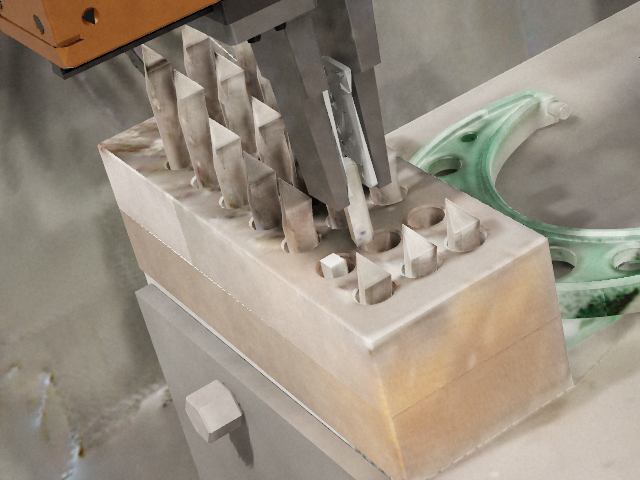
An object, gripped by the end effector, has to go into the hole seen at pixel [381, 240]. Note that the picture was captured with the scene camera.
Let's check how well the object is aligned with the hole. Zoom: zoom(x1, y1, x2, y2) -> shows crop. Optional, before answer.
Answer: zoom(280, 150, 440, 310)
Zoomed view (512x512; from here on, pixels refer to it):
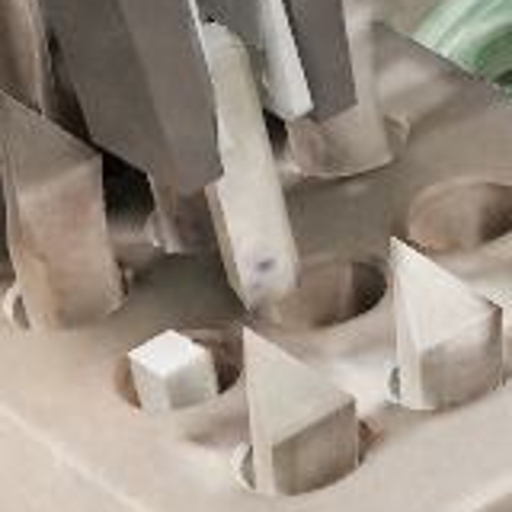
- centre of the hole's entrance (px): (326, 289)
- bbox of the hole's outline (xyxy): [264, 254, 386, 325]
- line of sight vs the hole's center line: 58°
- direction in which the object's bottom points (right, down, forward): [0.23, 0.84, 0.50]
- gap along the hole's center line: 4 mm
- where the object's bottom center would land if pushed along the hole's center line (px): (276, 319)
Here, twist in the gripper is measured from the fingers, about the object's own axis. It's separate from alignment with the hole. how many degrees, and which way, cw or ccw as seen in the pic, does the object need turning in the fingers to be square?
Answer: 16° ccw
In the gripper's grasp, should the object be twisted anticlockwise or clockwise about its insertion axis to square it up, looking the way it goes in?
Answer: Anticlockwise
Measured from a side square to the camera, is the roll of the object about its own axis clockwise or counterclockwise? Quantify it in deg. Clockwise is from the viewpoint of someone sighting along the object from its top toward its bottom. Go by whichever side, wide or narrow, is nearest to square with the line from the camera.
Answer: 11° counterclockwise
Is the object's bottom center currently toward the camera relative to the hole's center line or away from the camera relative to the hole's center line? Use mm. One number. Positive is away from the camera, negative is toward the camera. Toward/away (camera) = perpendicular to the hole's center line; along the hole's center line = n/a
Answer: -3
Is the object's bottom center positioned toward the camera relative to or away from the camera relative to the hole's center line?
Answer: toward
